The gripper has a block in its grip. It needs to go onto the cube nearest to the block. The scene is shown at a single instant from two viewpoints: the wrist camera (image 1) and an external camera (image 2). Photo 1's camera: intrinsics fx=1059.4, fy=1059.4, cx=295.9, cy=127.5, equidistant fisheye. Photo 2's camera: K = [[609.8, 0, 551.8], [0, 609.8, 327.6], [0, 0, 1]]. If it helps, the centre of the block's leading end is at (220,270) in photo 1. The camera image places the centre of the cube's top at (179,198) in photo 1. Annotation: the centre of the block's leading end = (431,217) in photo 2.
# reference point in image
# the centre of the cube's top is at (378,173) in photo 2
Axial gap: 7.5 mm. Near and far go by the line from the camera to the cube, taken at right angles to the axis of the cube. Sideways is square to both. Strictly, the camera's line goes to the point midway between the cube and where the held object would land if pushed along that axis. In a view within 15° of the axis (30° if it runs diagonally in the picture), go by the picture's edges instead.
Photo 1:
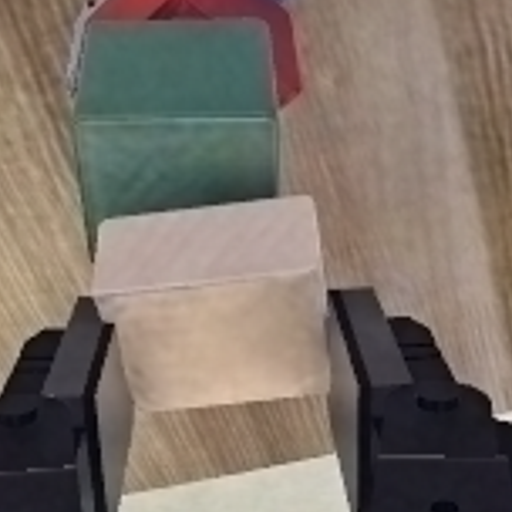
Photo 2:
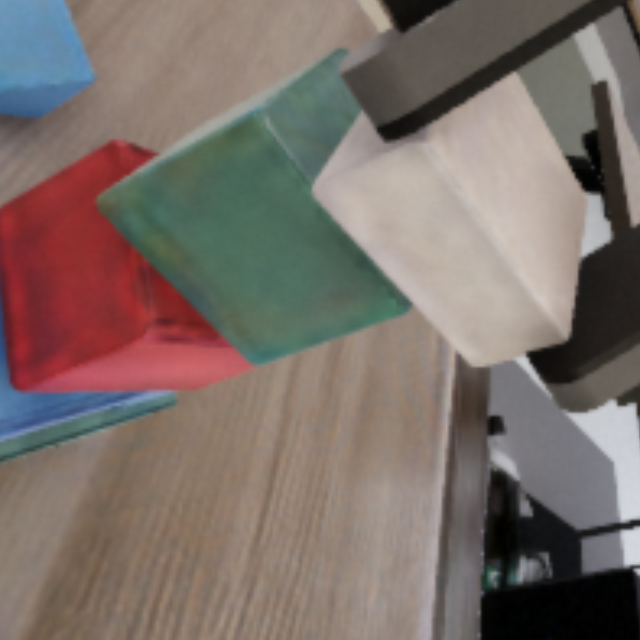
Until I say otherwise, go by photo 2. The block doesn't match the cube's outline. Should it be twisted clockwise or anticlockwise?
clockwise

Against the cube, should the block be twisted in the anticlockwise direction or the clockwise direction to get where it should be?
clockwise

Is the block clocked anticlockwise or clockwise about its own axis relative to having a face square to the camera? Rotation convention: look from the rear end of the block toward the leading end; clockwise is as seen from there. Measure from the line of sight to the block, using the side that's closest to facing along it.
Anticlockwise

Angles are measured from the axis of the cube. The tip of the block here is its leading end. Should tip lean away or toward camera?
toward

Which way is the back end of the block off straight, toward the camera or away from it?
Toward the camera, by 6°.

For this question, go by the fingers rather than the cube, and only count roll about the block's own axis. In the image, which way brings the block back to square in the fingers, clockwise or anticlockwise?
clockwise

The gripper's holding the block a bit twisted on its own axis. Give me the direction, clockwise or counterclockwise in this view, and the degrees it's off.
Counterclockwise, 8°

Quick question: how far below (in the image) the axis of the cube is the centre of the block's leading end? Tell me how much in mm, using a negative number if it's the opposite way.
+8

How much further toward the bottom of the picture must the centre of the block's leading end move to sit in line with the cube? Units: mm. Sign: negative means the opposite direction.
-8

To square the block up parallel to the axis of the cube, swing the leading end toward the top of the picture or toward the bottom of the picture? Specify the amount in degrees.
1 degree down

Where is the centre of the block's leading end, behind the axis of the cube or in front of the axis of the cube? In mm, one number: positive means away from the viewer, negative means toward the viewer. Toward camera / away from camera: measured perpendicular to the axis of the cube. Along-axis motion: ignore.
-6
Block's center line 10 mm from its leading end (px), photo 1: (221,322)
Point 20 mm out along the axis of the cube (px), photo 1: (178,289)
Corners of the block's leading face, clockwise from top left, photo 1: (96,217), (312,190), (331,317), (141,339)
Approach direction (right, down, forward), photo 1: [-0.08, -0.57, 0.82]
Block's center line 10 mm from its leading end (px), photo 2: (495,191)
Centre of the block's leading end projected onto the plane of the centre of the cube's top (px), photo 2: (384,236)
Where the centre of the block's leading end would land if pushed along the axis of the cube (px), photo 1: (219,238)
